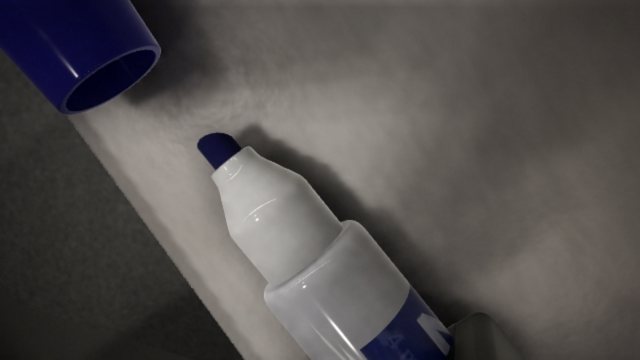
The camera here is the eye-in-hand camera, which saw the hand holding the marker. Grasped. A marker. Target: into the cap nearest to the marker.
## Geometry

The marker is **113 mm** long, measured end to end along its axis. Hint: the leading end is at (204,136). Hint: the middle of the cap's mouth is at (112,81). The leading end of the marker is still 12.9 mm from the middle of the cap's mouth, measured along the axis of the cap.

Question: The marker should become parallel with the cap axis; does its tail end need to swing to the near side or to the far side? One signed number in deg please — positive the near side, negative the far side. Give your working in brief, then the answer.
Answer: Leading end at (204,136)
30 mm back along its center line: (341,304)
If it were straight, that would be at (333,306)
The difference has a component of 3.5 px to the near side
At about 2.32 px/mm, that's 3.5 / 2.32 = 1.5 mm
Its tail end leans asin(1.5 / 30) = 3° that way, so its leading end points to the far side
Final answer: -3
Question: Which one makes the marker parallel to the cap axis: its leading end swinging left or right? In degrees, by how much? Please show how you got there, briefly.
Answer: Leading end at (204,136)
30 mm back along its center line: (341,304)
If it were straight, that would be at (333,306)
The difference has a component of 7.4 px right
At about 7.13 px/mm, that's 7.4 / 7.13 = 1.0 mm
Its tail end leans asin(1.0 / 30) = 2° that way, so its leading end points left
Final answer: 2° right
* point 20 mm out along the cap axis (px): (205,200)
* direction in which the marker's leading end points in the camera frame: [-0.63, -0.78, -0.06]
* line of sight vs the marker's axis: 81°
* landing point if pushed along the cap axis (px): (145,58)
